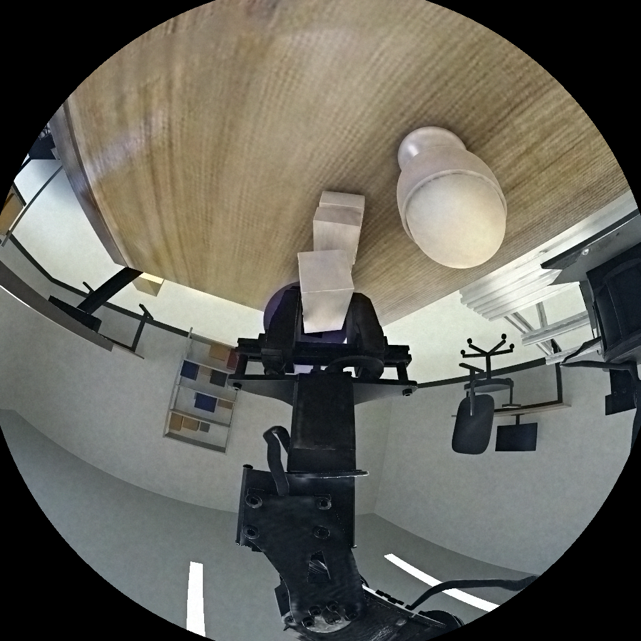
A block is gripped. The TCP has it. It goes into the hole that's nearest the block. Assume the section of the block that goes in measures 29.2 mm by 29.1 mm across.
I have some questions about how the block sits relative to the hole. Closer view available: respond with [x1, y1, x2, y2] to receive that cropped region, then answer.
[260, 220, 380, 340]
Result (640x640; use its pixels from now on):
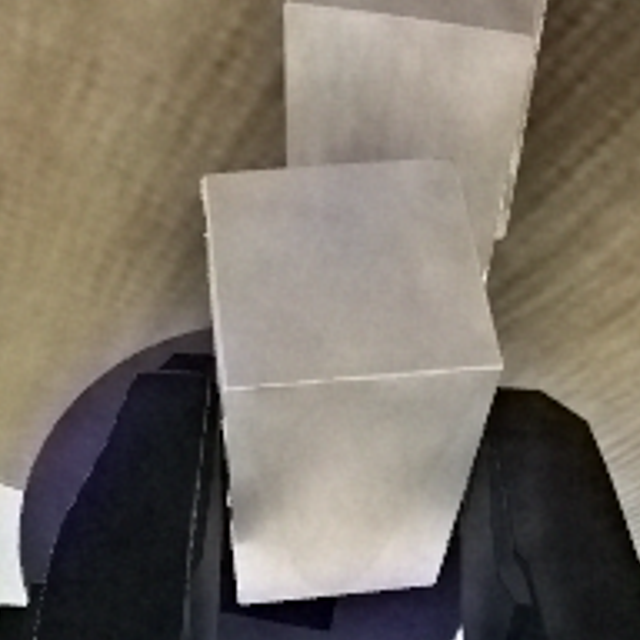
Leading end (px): [325, 506]
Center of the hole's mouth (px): [249, 520]
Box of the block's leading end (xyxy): [220, 414, 435, 606]
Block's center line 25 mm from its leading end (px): [332, 427]
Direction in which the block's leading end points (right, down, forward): [-0.03, 0.40, 0.92]
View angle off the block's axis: 25°
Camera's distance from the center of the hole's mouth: 18.9 cm
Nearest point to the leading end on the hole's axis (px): [248, 512]
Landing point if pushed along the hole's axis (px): [325, 514]
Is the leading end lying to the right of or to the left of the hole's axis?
Right
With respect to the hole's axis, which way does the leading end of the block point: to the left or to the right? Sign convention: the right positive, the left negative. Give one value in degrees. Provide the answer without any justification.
0
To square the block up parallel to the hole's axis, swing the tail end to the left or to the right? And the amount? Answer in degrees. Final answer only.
0°
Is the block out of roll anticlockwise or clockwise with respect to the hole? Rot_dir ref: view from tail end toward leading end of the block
Anticlockwise
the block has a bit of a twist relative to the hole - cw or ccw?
ccw
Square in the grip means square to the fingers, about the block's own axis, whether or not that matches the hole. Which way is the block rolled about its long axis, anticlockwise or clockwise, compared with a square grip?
Anticlockwise
